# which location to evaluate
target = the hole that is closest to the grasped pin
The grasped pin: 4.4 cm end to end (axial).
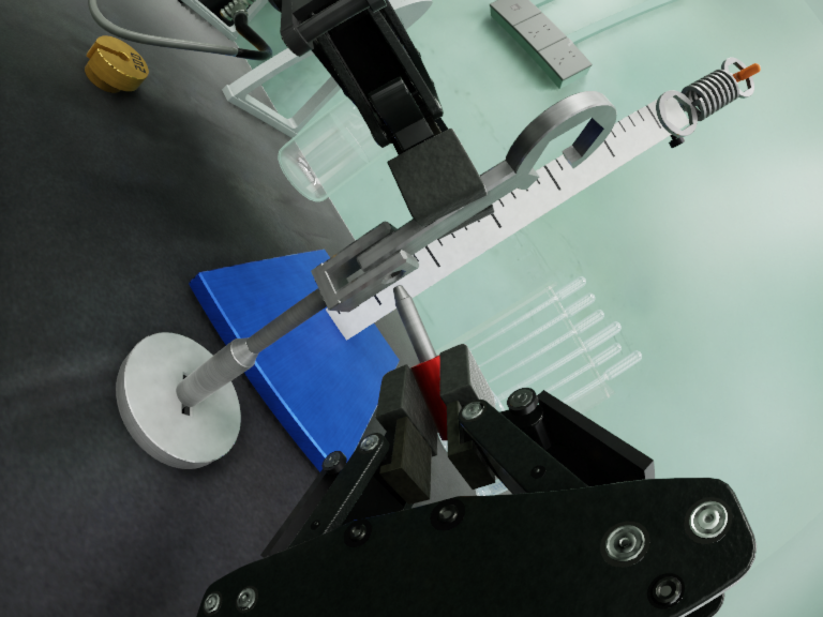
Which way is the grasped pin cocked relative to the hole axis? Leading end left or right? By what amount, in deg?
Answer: 4° right

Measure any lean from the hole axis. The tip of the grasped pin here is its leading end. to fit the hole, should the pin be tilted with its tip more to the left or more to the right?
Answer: left

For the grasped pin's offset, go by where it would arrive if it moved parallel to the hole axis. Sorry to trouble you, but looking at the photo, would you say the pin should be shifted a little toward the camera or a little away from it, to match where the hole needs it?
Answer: toward

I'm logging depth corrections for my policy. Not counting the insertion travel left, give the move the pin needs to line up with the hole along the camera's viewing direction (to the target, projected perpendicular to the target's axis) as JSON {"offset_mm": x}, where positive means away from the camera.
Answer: {"offset_mm": -2.5}

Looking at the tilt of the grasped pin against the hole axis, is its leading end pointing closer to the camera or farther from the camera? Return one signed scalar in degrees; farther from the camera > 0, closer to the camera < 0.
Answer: -5

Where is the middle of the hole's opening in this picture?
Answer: [393, 276]

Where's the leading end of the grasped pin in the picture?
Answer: [397, 286]

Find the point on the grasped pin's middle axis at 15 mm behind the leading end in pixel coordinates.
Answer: [418, 336]

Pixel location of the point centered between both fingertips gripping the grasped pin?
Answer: [438, 379]

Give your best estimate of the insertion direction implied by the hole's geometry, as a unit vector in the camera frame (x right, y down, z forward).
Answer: [-0.46, -0.87, 0.21]

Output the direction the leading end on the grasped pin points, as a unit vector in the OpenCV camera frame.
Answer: [-0.39, -0.91, 0.12]

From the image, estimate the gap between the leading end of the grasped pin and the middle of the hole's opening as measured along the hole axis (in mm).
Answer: 2.2

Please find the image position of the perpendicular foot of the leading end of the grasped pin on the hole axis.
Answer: [397, 283]

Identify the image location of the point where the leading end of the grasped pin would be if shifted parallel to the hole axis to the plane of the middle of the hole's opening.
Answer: [393, 279]
